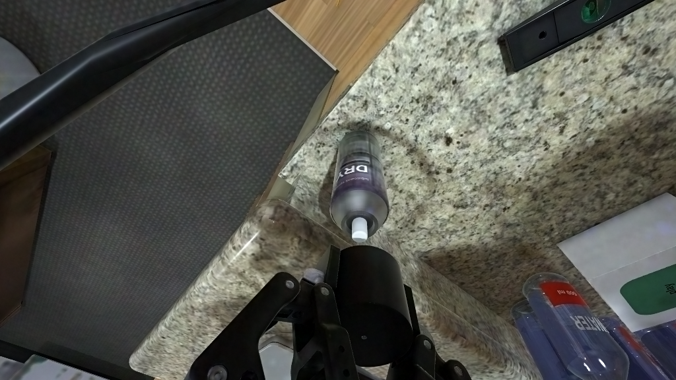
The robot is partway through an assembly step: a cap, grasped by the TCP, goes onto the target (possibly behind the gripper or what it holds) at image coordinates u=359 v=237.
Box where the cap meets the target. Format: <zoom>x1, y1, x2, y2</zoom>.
<zoom>280, 190, 440, 350</zoom>
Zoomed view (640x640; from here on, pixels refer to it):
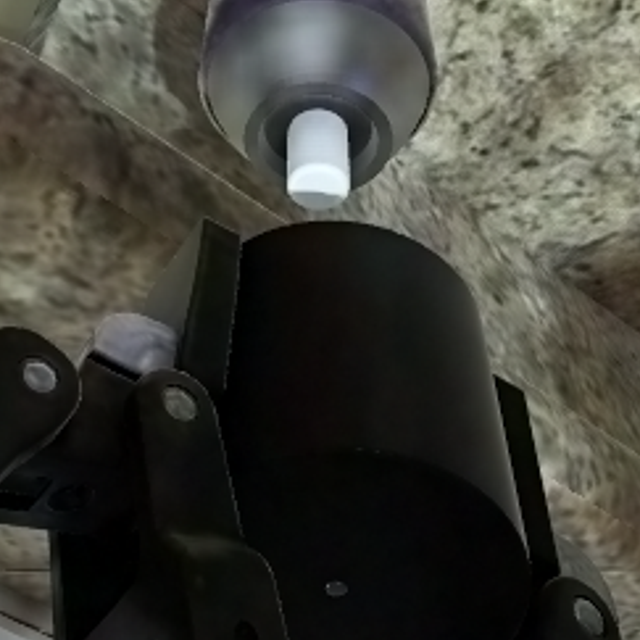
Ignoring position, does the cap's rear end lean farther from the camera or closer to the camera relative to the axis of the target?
closer
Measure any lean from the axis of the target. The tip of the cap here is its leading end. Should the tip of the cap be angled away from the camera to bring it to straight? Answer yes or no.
no
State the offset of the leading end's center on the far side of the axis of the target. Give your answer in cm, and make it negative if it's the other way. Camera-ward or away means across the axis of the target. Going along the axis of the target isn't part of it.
1.0
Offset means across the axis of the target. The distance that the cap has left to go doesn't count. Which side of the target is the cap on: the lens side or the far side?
the far side
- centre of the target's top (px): [318, 190]
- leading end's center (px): [332, 341]
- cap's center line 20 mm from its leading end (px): [334, 432]
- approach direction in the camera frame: [0.06, -0.55, 0.83]
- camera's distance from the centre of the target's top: 20.4 cm
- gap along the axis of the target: 2.7 cm
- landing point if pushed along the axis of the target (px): [330, 227]
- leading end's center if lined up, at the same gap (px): [319, 303]
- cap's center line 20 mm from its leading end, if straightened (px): [334, 445]
